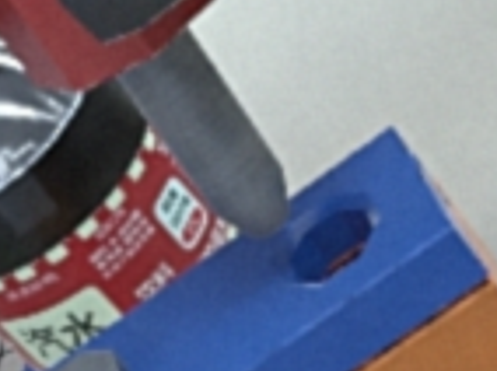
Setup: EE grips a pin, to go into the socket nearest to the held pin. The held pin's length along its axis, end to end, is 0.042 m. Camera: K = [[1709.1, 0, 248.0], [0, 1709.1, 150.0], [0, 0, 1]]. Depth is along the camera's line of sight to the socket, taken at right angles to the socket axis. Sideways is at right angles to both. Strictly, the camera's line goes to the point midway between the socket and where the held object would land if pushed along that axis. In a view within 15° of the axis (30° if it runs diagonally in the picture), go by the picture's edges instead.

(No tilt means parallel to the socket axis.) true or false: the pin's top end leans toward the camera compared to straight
false
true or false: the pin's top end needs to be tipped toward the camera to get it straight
true
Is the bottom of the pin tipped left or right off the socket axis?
Left
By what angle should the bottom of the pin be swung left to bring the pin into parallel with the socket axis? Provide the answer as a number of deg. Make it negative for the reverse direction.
-5
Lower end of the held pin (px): (271, 224)
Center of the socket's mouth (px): (325, 238)
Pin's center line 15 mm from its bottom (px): (177, 87)
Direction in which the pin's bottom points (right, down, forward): [0.51, 0.75, 0.42]
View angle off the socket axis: 56°
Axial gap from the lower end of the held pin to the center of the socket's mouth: 4.6 mm
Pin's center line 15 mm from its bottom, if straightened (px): (168, 103)
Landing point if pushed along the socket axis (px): (300, 259)
